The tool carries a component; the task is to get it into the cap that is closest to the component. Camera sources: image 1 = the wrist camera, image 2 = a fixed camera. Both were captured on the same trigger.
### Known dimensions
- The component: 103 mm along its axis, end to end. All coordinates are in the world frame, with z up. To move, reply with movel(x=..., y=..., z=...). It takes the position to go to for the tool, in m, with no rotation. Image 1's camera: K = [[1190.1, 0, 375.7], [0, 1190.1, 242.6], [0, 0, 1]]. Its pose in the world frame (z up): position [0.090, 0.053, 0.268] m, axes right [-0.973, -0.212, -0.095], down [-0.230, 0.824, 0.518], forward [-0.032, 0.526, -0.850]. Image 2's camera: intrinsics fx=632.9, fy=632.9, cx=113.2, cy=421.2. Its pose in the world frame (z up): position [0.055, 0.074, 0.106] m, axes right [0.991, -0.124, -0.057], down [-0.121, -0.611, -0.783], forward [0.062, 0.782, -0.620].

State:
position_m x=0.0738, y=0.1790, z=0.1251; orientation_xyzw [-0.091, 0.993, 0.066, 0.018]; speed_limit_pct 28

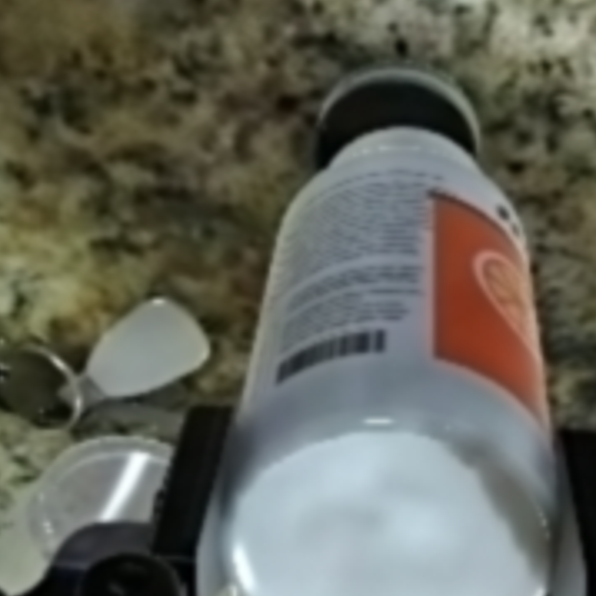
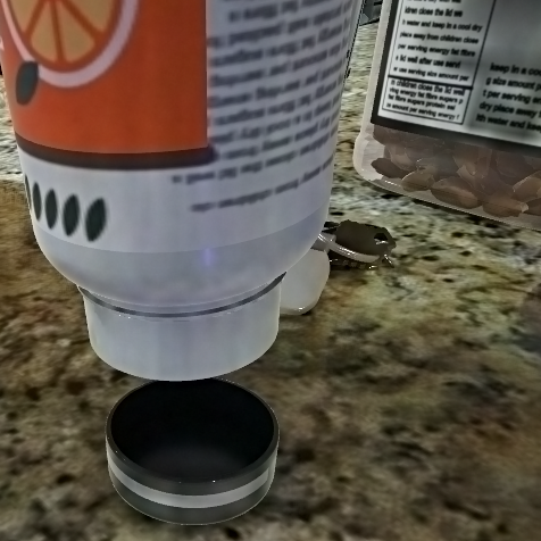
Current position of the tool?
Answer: x=0.0738, y=0.1790, z=0.1251
